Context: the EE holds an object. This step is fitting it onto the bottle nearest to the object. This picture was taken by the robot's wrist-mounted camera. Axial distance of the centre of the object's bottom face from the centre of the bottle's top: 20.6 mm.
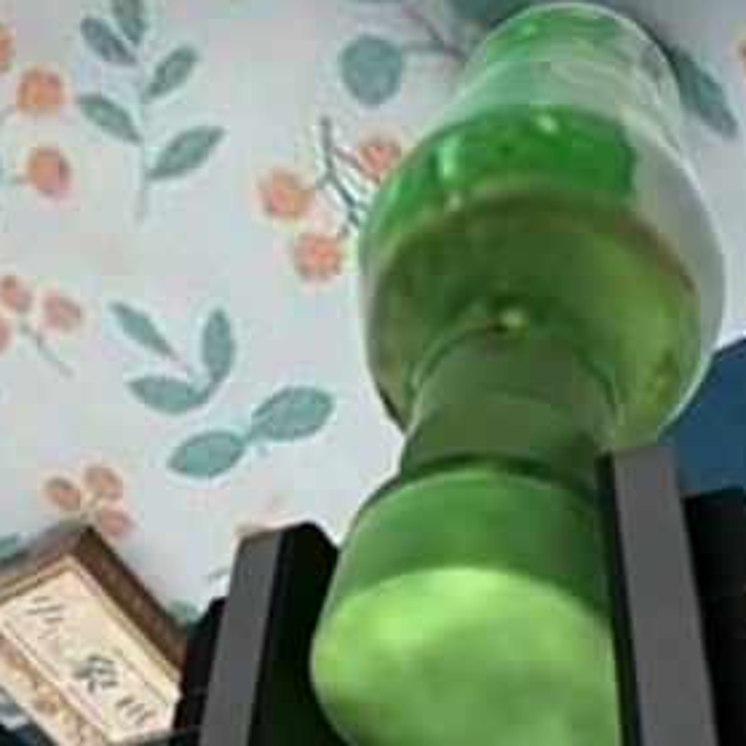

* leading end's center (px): [492, 579]
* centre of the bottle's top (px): [502, 487]
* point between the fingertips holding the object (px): [480, 593]
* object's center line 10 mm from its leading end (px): [481, 647]
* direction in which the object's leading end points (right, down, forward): [0.11, -0.60, 0.80]
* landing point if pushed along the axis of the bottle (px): [511, 463]
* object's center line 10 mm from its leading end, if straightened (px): [480, 649]
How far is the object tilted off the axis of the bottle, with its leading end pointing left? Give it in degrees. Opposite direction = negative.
0.1
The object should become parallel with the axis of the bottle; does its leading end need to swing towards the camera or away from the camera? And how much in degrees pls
1.4° towards
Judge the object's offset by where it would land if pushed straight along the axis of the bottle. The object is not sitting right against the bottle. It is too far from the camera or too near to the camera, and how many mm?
Too near to the camera, by 3.5 mm.
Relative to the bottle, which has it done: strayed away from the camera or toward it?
toward
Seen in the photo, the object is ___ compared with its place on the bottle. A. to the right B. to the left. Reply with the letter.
A
